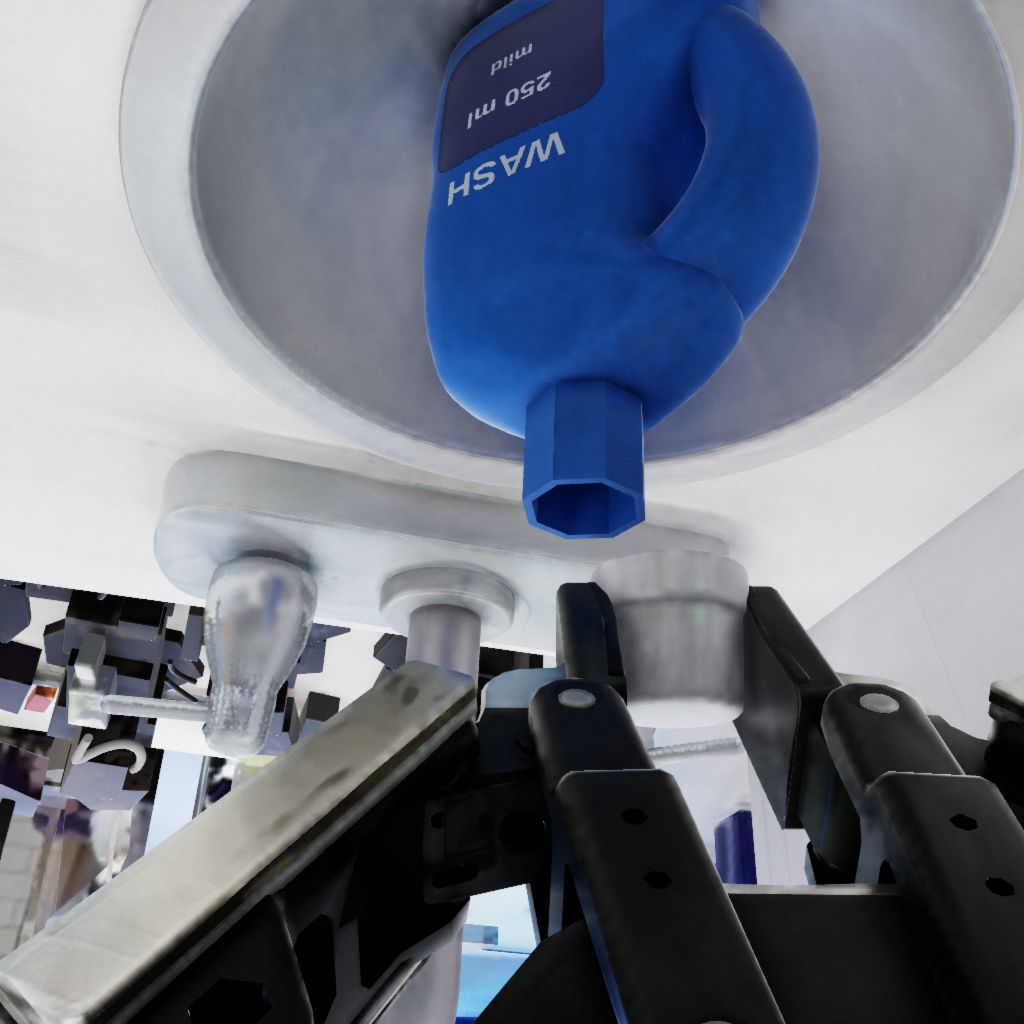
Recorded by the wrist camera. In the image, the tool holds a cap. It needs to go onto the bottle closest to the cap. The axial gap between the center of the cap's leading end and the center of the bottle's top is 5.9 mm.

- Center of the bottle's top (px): [584, 510]
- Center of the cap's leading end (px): [668, 576]
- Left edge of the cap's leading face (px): [591, 576]
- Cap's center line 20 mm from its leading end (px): [672, 697]
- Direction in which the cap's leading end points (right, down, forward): [0.03, -0.92, 0.39]
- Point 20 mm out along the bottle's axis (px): [584, 626]
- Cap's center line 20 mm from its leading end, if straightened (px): [673, 692]
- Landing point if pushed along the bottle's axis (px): [667, 544]
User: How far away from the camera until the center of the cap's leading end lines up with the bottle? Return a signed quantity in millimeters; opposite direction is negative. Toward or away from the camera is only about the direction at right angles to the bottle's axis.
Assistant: -12
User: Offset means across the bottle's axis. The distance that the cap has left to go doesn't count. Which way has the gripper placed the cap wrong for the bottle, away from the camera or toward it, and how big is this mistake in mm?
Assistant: Away from the camera, 12 mm.
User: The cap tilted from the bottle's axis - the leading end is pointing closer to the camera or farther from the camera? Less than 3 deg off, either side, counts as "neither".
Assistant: Closer
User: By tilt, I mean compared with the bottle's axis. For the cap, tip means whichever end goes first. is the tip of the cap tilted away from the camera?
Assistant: no
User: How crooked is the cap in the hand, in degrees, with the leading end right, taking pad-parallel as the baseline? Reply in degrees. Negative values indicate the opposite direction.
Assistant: 1
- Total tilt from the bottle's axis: 7 deg
